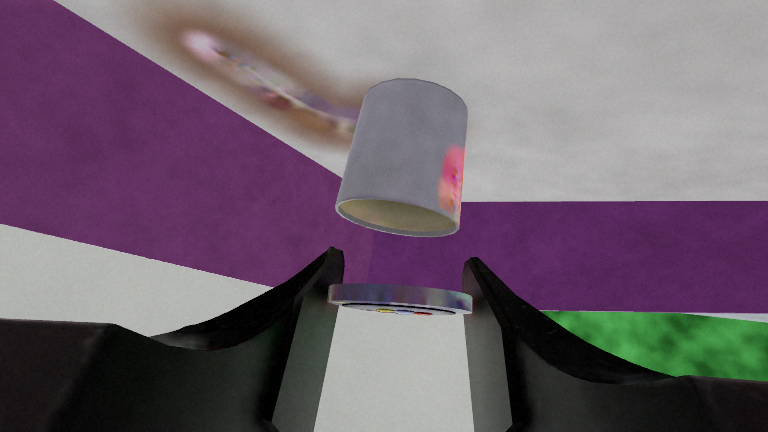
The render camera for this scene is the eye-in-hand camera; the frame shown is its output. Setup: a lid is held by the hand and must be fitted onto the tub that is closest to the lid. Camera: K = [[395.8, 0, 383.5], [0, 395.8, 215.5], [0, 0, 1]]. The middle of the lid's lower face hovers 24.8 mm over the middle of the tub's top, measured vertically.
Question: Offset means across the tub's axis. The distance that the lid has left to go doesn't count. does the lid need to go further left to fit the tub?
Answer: yes

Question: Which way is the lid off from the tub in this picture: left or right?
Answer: right

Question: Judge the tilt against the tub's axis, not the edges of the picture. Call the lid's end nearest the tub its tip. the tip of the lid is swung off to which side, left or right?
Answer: left

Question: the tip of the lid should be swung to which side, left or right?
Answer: right
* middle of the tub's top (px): [396, 220]
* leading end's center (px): [399, 293]
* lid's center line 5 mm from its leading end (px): [398, 308]
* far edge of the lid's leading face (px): [397, 298]
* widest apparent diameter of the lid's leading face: 144 px
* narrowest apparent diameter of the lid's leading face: 14 px
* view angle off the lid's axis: 85 deg
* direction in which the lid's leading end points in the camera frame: [0.07, -0.96, 0.28]
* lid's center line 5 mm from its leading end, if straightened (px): [397, 308]
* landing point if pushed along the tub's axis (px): [410, 222]
